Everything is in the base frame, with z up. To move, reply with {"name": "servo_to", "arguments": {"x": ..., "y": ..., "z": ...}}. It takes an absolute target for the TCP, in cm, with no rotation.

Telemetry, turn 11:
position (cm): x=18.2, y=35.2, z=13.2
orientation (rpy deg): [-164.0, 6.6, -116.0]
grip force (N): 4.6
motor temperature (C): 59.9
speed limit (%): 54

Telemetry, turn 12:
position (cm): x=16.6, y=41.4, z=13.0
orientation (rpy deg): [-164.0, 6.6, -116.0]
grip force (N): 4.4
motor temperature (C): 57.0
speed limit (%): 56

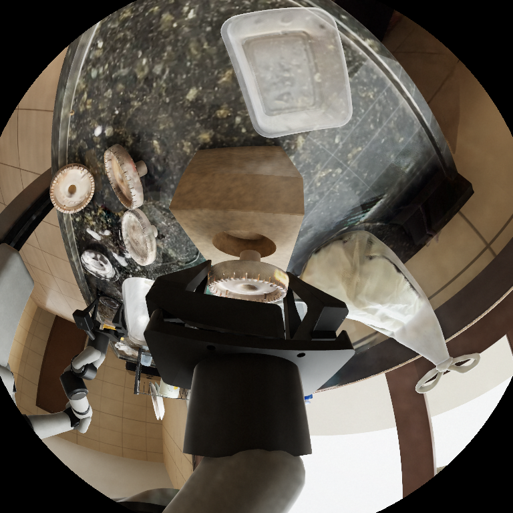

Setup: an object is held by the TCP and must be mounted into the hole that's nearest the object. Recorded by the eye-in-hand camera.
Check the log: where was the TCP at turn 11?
x=18.2, y=35.2, z=13.2
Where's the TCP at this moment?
x=16.6, y=41.4, z=13.0
